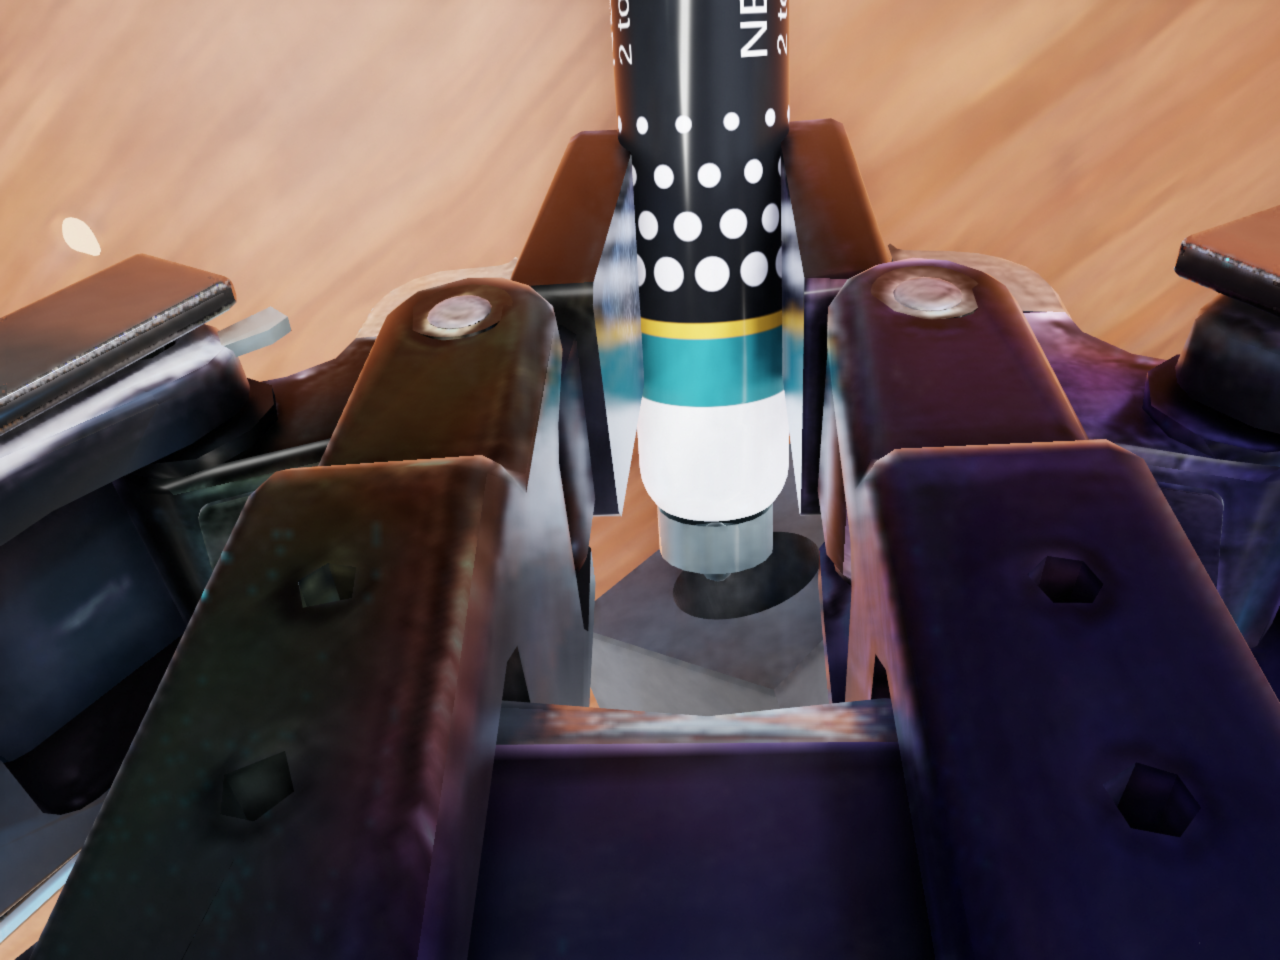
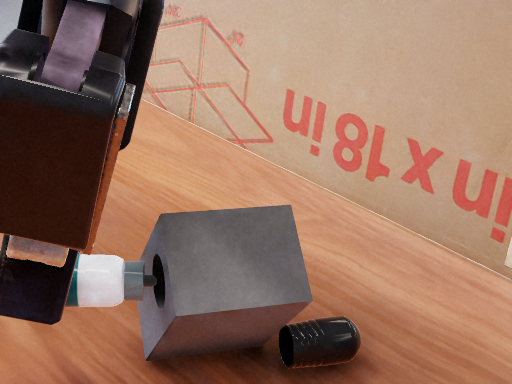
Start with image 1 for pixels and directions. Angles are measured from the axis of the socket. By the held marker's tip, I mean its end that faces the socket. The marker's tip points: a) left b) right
a

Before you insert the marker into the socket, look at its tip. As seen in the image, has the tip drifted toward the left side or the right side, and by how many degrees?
The left side, 15 degrees

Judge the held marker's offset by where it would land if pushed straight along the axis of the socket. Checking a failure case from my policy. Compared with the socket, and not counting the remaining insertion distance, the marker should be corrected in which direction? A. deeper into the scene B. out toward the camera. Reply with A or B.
A

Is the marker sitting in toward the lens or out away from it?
in

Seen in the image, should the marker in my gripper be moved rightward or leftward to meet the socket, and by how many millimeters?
Rightward, 3.4 mm

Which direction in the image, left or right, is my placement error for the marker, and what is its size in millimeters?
Left, 3.4 mm
